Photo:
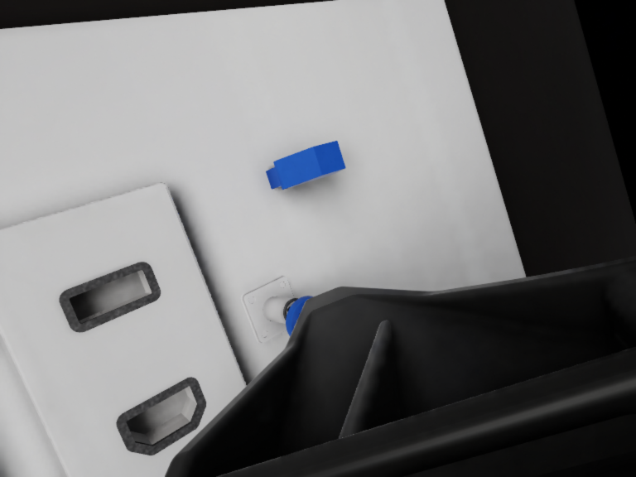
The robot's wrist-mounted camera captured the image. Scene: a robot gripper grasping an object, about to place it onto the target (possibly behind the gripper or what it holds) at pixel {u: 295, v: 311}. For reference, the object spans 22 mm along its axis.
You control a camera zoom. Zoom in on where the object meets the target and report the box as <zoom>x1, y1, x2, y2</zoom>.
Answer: <zoom>260, 280, 360, 380</zoom>
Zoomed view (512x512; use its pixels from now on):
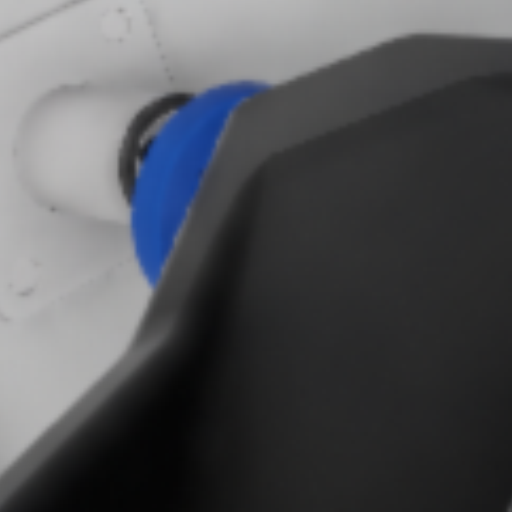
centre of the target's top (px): (183, 163)
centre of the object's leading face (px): (234, 201)
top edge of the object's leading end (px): (258, 80)
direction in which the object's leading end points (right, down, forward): [-0.55, -0.04, 0.83]
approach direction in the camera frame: [-0.53, 0.08, 0.84]
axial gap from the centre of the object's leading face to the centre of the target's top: 4 mm
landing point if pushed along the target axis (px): (199, 196)
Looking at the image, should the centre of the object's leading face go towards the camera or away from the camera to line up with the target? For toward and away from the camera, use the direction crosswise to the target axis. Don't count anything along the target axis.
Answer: towards
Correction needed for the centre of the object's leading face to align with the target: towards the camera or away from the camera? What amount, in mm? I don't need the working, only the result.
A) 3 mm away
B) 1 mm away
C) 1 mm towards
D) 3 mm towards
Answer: C
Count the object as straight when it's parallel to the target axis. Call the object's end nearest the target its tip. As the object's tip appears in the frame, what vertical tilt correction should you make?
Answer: Tip tilted down
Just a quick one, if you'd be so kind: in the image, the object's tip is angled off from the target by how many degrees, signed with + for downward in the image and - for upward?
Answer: -6.2°
